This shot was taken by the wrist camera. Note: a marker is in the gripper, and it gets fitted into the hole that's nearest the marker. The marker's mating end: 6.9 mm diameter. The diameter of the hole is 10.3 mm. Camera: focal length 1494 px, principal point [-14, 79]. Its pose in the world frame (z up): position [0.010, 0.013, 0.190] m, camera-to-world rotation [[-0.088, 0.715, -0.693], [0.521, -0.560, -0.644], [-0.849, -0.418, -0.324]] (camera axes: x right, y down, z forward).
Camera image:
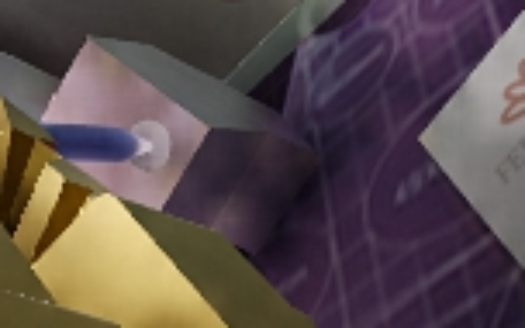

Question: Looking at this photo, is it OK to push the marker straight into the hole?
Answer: Not yet. Swing the marker's rear end 4° away from the camera, pivoting on its leading end. Move the marker 1.6 mm away from the camera. Then push it straight in.
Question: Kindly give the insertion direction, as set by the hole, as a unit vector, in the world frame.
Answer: [-0.57, -0.24, -0.78]
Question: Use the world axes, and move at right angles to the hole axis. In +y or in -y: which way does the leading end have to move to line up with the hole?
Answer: -y
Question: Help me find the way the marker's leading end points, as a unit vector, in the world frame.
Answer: [-0.59, -0.30, -0.75]
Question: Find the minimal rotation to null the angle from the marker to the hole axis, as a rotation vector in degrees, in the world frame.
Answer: [3, -2, -2]
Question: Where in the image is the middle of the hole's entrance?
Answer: [148, 145]
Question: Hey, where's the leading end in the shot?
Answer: [149, 146]
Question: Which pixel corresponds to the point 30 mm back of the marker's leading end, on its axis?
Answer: [78, 143]
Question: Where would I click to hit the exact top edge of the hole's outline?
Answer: [148, 119]
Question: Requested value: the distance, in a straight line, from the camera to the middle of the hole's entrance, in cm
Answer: 30.3 cm
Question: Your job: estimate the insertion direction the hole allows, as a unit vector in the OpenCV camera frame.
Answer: [0.59, 0.05, 0.81]
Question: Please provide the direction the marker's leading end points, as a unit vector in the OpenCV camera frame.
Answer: [0.53, 0.06, 0.85]
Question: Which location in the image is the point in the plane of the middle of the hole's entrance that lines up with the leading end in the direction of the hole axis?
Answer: [154, 146]
